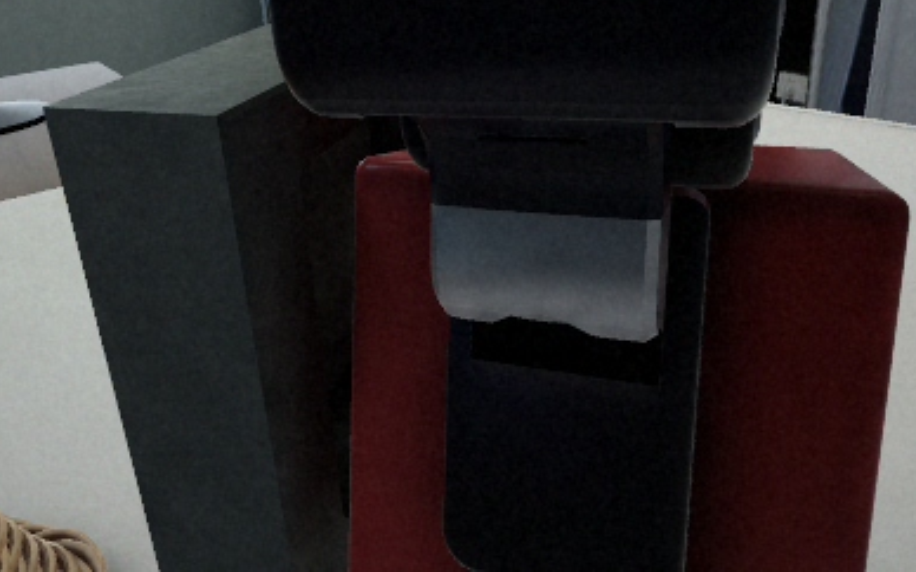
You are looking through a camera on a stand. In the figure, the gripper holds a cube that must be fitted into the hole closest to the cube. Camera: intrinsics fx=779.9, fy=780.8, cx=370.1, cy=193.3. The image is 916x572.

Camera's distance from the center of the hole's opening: 11.6 cm
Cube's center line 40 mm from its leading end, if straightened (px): [750, 375]
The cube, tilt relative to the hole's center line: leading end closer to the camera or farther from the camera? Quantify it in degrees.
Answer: 0°
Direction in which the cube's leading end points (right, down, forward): [-0.90, -0.08, 0.42]
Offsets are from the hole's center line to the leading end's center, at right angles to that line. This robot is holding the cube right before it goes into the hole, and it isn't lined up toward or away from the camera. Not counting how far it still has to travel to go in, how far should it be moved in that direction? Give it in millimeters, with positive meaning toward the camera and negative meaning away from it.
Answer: -5.4 mm
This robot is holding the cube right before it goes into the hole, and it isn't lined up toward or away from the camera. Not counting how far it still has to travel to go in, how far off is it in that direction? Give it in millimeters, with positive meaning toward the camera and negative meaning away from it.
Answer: +5.4 mm
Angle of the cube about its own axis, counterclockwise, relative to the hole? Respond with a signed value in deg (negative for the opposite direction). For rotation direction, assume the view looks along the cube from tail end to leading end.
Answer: -15
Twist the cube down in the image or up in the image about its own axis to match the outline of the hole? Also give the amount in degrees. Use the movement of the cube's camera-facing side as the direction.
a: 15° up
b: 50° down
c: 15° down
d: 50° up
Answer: c
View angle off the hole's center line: 68°
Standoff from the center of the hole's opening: 6.8 mm
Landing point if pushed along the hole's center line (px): [382, 315]
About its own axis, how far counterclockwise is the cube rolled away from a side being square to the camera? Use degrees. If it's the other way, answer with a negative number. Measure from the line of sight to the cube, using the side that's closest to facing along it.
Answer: 19
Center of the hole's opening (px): [402, 270]
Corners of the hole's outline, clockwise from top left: [298, 169], [450, 62], [463, 330], [344, 525]
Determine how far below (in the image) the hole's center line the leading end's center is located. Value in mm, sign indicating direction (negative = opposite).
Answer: 6.7
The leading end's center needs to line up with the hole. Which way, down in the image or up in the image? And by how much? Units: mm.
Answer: Up, 6.7 mm
